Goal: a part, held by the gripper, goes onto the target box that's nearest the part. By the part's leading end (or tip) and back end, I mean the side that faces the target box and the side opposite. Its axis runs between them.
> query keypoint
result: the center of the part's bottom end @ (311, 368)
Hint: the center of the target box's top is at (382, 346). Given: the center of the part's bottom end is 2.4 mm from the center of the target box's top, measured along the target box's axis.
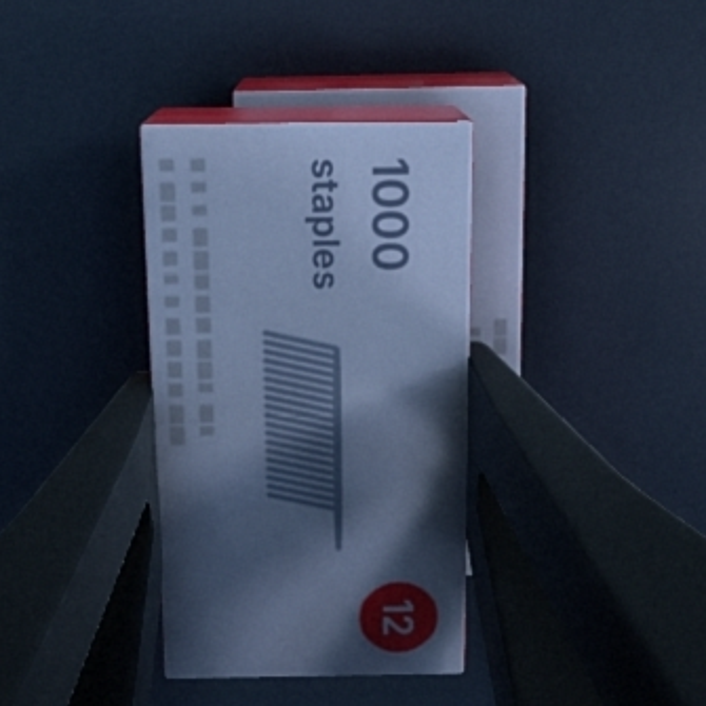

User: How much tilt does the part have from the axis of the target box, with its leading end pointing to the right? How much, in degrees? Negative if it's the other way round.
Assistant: -1
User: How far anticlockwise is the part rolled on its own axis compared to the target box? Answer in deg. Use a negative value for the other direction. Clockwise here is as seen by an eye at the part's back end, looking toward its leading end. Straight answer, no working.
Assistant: -1
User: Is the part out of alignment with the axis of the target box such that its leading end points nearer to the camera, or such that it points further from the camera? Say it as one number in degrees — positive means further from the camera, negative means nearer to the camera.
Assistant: 1
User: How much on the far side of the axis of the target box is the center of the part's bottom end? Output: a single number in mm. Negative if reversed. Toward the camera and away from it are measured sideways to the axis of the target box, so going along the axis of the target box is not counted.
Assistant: 1.8
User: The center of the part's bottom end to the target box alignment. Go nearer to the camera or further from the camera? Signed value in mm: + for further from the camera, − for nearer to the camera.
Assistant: -1.8
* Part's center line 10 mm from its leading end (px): (311, 404)
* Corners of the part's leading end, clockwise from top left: (158, 107), (456, 104), (449, 604), (179, 609)
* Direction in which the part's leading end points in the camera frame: [-0.01, -0.17, 0.99]
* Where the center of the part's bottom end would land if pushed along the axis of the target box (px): (311, 361)
